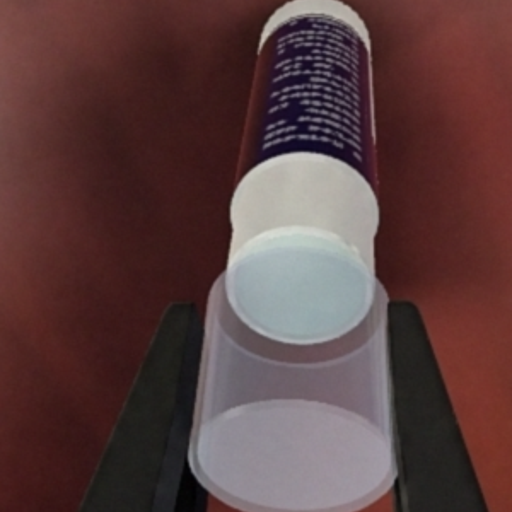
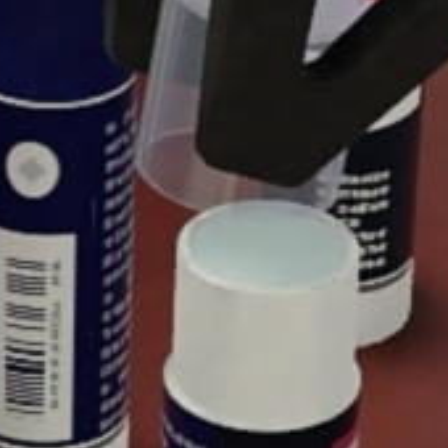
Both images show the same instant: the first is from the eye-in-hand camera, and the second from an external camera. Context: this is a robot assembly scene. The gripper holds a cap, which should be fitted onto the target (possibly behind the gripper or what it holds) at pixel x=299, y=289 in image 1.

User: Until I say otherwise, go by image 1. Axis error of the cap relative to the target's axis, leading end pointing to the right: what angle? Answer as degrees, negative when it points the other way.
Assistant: -1
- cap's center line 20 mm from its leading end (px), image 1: [294, 434]
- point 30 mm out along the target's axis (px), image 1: [289, 440]

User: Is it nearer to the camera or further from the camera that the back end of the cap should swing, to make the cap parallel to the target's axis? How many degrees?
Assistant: nearer, 9°

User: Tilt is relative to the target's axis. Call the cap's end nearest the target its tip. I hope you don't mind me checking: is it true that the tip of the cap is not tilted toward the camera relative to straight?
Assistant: No
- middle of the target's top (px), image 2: [268, 244]
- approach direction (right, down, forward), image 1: [0.09, -0.53, 0.84]
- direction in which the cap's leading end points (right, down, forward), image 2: [-0.23, 0.86, 0.45]
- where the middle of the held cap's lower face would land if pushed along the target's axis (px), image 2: [233, 249]

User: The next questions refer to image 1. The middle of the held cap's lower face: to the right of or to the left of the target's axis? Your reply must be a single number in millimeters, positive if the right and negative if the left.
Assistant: 0.0
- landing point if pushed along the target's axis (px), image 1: [301, 264]
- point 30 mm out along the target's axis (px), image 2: [279, 29]
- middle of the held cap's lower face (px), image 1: [298, 310]
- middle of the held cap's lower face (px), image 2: [236, 175]

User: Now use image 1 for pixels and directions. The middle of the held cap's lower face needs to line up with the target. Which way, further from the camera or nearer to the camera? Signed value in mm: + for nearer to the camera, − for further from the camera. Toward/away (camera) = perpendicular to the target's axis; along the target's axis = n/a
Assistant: -4.6
